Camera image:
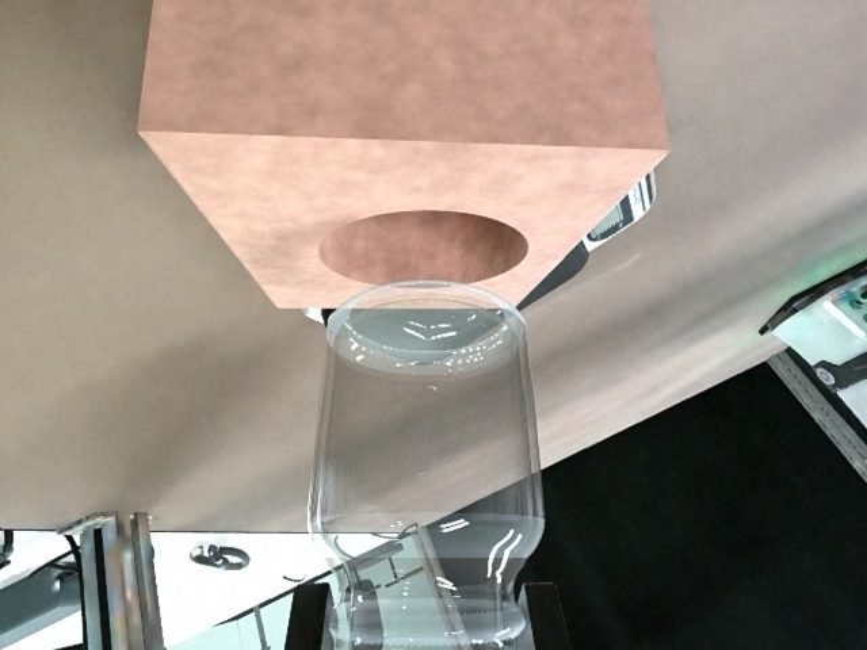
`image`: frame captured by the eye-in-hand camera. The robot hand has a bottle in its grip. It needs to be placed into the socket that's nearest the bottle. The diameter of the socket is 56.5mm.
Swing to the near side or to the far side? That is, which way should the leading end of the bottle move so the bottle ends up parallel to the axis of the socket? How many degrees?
12° to the near side
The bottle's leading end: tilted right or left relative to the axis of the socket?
right
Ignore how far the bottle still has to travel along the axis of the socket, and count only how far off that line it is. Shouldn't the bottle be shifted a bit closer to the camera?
Yes
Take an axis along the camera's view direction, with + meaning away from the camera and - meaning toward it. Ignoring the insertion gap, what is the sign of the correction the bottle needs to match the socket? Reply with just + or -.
-
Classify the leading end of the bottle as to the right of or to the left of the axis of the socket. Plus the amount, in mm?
0.5 mm right
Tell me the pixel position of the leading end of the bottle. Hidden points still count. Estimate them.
(427, 322)
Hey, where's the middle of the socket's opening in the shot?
(423, 257)
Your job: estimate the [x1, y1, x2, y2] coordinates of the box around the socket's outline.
[318, 210, 528, 288]
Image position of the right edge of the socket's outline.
(526, 255)
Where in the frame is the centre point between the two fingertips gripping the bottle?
(426, 598)
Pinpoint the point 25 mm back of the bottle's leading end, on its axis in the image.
(426, 407)
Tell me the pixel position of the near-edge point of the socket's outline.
(422, 210)
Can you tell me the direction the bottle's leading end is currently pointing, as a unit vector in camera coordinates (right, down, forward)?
[0.00, -0.90, 0.43]
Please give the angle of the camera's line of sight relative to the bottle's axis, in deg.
64
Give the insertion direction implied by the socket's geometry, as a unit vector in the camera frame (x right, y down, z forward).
[-0.03, -0.97, 0.23]
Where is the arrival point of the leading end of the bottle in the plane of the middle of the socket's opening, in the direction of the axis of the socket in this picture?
(425, 268)
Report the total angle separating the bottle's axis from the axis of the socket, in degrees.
12
